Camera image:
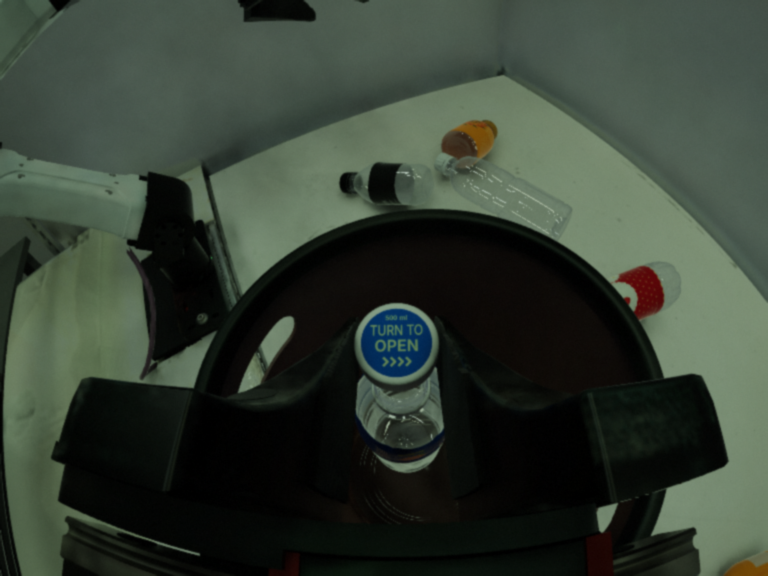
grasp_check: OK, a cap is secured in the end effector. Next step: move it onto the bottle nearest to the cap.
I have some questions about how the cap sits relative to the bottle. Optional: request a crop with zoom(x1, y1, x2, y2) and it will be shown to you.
zoom(320, 280, 480, 440)
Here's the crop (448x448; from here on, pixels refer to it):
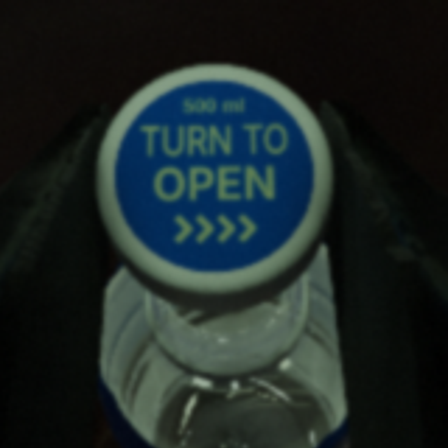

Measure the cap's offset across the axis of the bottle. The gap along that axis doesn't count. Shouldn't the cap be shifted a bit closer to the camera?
No

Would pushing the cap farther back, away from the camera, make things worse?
No

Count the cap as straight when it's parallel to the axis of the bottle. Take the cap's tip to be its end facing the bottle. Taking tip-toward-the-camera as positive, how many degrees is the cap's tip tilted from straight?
-10 degrees

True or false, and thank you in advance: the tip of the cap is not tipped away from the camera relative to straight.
False

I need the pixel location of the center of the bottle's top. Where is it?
(223, 271)

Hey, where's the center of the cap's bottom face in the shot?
(217, 201)

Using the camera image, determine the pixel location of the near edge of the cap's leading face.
(230, 312)

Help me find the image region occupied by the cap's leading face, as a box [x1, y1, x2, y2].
[105, 95, 329, 312]

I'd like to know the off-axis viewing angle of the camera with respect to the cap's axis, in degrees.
13

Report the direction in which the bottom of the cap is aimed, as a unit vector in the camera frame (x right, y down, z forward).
[0.06, 0.39, 0.92]

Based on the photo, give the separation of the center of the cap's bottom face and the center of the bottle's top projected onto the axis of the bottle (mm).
36

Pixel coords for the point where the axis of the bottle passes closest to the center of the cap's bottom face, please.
(213, 186)

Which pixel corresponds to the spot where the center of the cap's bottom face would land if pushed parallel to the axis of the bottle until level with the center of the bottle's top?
(227, 283)

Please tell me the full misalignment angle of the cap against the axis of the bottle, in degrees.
10
